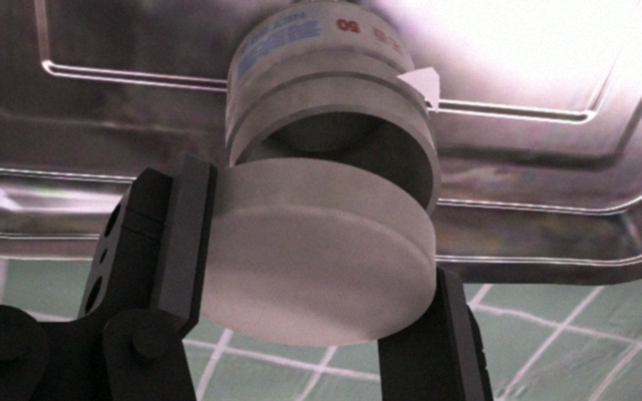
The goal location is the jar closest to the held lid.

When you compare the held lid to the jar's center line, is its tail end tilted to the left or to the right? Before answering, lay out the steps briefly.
Leading end at (306,240)
10 mm back along its center line: (301,281)
If it were straight, that would be at (309,275)
The difference has a component of 8.0 px to the left
At about 5.03 px/mm, that's 8.0 / 5.03 = 1.6 mm
Its tail end leans asin(1.6 / 10) = 9° that way, so its leading end points to the right
Answer: left
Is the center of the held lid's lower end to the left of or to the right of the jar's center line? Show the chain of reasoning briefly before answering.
Leading end at (306,240), jar at (335,193)
Gap along the axis ≈ 10.3 mm
Pushed straight on, it lands at (303,207)
Its miss has a component of 34.0 px to the left
Scale that way ≈ 4.6 px/mm
Offset = 34.0 / 4.6 = 7.4 mm
Answer: left
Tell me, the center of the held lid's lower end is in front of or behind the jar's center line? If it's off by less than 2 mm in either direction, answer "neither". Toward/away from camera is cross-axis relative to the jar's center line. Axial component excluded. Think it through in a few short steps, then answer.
Leading end at (306,240), jar at (335,193)
Gap along the axis ≈ 10.3 mm
Pushed straight on, it lands at (303,207)
Its miss has a component of 10.6 px away from the viewer
Scale that way ≈ 3.46 px/mm
Offset = 10.6 / 3.46 = 3.1 mm
Answer: behind
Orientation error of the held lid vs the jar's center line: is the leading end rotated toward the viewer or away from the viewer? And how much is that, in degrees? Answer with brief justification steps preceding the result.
If it were straight, the held lid would be seen about 44° from end-on
It's seen about 56° from end-on
Its tail end leans 56 - 44 = 12° away from the viewer, so its leading end points toward the viewer
Answer: toward, 12°
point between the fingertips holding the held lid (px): (305,253)
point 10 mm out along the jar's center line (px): (340,224)
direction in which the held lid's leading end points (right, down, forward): [0.07, -0.80, 0.60]
